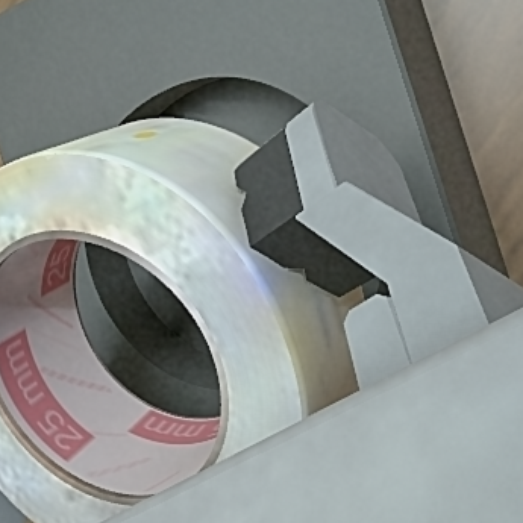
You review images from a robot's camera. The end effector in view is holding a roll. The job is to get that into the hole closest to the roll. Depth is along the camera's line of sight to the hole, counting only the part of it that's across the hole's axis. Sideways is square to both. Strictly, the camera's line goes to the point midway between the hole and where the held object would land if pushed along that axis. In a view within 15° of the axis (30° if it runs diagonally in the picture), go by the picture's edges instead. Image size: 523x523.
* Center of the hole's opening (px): (214, 239)
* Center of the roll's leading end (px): (174, 305)
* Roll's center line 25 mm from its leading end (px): (97, 362)
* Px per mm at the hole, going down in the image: 4.6
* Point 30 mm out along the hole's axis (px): (149, 270)
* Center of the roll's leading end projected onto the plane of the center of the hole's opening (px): (249, 262)
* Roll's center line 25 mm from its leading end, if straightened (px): (100, 348)

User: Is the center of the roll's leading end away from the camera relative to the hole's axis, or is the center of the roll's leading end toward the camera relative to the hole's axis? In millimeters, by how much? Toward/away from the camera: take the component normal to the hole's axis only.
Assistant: Toward, 5 mm

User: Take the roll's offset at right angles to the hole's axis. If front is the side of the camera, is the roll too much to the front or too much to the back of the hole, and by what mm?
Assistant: Too much to the front, 5 mm.

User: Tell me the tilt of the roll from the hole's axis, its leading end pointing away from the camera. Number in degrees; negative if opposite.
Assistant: -4

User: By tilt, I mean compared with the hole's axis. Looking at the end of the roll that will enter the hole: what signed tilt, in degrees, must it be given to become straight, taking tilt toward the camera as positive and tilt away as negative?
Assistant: -4°

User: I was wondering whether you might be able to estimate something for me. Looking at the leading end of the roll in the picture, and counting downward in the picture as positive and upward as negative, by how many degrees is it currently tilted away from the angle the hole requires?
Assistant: -4°

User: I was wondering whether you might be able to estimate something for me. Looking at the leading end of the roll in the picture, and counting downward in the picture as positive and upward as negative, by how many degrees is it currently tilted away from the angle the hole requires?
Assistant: -4°
